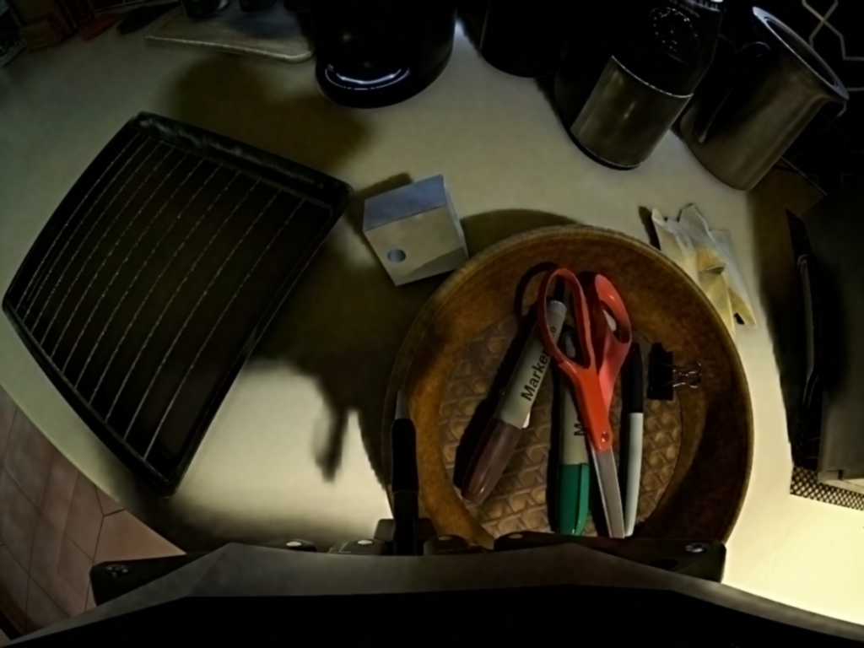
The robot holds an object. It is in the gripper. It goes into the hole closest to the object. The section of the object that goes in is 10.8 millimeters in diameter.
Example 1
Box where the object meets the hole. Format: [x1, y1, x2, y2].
[230, 150, 570, 490]
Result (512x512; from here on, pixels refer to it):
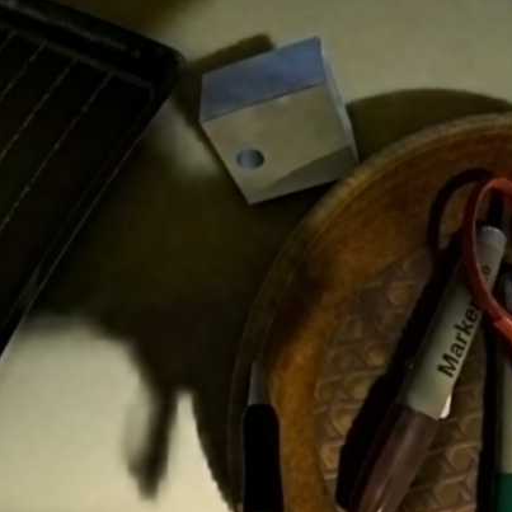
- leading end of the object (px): (258,362)
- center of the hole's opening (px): (250,159)
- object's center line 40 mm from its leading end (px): (262,488)
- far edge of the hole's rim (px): (250,169)
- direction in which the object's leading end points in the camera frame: [-0.06, -0.76, 0.64]
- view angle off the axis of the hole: 43 degrees
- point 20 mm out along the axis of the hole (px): (251,195)
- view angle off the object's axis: 59 degrees
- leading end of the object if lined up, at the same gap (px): (257,372)
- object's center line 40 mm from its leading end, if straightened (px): (264,491)
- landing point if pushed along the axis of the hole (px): (251,146)

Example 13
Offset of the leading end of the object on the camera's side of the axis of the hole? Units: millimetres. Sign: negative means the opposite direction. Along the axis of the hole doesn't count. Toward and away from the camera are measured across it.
7.2

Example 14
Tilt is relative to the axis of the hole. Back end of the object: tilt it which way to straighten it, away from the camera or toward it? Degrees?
Away from the camera, 4°
